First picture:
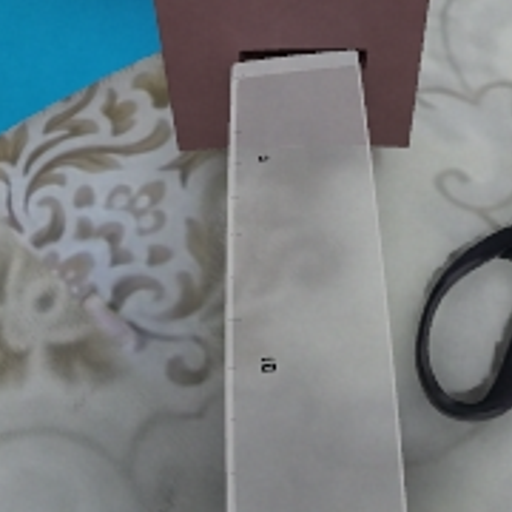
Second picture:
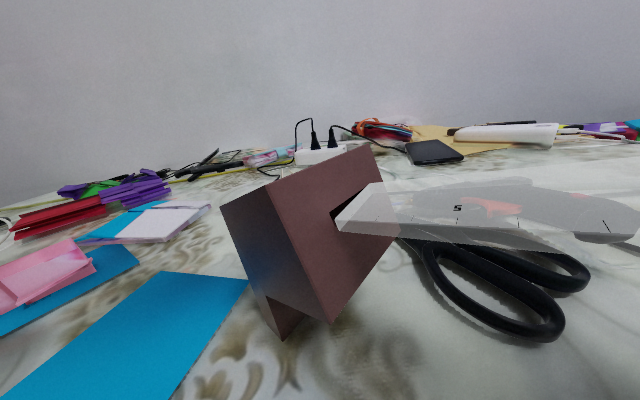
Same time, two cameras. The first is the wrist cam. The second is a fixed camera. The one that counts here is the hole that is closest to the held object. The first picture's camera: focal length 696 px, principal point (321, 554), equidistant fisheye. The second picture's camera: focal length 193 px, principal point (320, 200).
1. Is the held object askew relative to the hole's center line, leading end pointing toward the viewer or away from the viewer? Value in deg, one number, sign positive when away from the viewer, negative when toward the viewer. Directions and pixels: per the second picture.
-4

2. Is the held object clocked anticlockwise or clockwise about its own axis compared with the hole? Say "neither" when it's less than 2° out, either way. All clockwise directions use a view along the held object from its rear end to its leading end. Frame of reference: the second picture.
Anticlockwise

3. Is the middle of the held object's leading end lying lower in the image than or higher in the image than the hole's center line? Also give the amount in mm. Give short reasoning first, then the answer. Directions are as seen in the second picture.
Leading end at (355, 204), hole at (354, 203)
Gap along the axis ≈ 1.7 mm
Pushed straight in, it lands at (351, 205)
Its miss has a component of 1.6 px toward the bottom of the picture
Scale that way ≈ 2.39 px/mm
Offset = 1.6 / 2.39 = 0.7 mm
Answer: 0.7 mm lower

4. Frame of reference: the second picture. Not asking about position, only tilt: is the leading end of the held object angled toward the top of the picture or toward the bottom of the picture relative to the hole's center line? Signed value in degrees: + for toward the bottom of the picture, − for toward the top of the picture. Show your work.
Leading end at (355, 204)
50 mm back along its center line: (538, 201)
If it were straight, that would be at (535, 173)
The difference has a component of 29.6 px toward the bottom of the picture
At about 4.47 px/mm, that's 29.6 / 4.47 = 6.6 mm
Its rear end leans asin(6.6 / 50) = 8° that way, so its leading end points toward the top of the picture
Answer: -8

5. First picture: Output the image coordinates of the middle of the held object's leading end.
(295, 62)

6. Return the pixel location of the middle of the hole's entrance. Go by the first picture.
(303, 59)

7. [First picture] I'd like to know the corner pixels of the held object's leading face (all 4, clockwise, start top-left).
(232, 63), (357, 49), (358, 64), (235, 78)

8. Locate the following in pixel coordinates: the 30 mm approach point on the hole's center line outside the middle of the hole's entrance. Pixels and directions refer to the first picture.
(304, 125)

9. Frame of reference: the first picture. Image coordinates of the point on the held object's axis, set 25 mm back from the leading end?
(298, 129)

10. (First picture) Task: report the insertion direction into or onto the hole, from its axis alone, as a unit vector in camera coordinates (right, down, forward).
[-0.03, -0.95, 0.33]

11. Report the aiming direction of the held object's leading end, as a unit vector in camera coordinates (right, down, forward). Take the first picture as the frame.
[-0.05, -0.98, 0.18]

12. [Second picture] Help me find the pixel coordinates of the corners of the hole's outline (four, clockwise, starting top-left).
(328, 212), (369, 184), (373, 195), (335, 227)

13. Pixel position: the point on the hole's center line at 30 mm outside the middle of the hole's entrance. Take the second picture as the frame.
(430, 189)

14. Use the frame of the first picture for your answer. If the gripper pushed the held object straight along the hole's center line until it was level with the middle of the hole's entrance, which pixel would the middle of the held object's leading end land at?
(295, 59)

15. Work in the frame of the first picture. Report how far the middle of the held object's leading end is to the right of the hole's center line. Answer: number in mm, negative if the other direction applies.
-1.9

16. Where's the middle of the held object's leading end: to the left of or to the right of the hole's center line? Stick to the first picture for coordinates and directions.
Left
